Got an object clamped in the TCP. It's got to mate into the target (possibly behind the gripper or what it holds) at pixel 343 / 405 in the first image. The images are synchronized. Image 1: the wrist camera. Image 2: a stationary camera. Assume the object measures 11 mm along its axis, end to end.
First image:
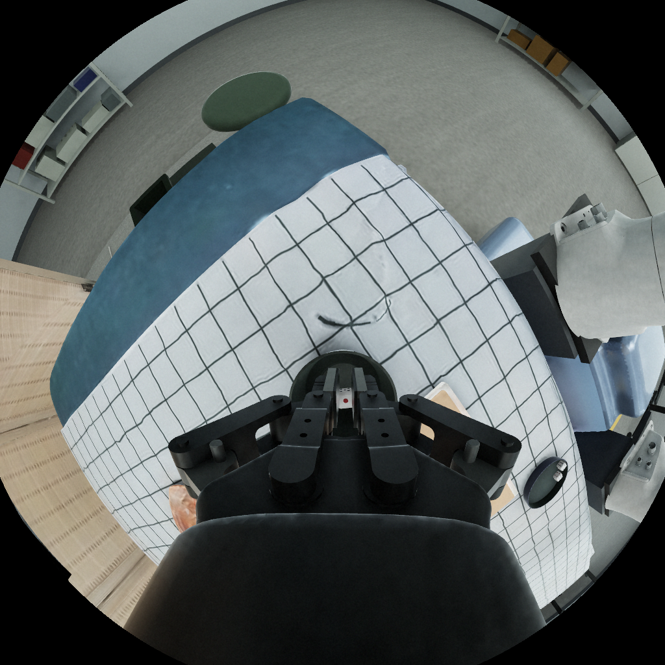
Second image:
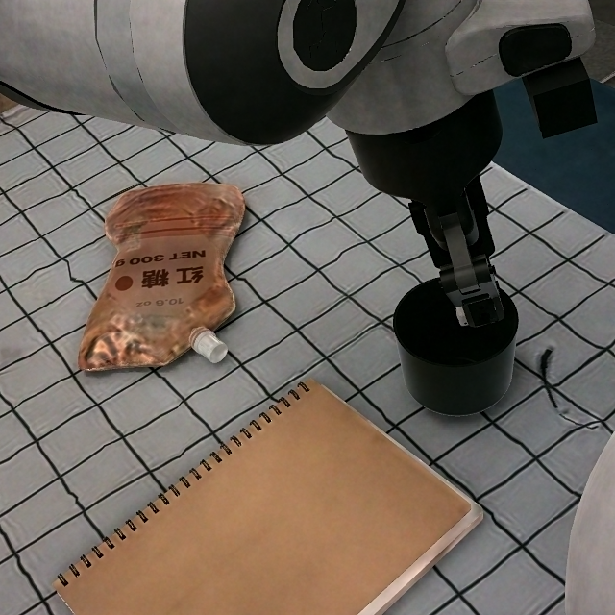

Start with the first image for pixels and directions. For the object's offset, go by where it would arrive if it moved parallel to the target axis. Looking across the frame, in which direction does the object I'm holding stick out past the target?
To the right.
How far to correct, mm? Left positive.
2 mm
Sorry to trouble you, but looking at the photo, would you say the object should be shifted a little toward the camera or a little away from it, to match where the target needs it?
away
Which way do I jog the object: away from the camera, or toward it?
away
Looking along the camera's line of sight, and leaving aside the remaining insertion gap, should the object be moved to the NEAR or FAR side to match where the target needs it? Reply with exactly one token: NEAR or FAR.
FAR
